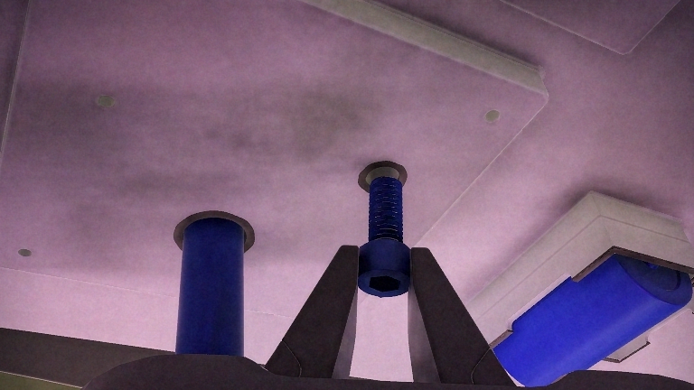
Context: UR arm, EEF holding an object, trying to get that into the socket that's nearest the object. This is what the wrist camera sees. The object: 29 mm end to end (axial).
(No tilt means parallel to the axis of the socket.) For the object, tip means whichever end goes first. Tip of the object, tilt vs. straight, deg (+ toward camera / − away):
1.9°
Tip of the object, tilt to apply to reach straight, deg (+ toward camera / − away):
-1.9°
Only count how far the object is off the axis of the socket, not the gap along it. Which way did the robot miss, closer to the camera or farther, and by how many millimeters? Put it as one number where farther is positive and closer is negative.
-1.7 mm
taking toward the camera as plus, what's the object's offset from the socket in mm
+1.7 mm
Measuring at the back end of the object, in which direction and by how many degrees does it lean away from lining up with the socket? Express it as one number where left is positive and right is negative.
+9.6°
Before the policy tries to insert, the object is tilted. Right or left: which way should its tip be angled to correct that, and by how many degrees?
Left, 9.6 degrees
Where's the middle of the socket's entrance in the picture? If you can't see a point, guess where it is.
(382, 178)
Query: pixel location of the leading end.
(385, 185)
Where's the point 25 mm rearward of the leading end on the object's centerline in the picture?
(383, 270)
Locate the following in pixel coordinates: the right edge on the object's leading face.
(402, 184)
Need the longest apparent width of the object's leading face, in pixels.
33 px
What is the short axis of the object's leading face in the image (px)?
20 px
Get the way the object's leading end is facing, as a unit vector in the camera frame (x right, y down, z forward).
[0.06, -0.79, 0.61]
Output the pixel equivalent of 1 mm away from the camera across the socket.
2.6
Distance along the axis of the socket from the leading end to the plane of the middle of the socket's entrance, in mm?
3.9 mm
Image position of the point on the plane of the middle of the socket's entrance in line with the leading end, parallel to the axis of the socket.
(383, 173)
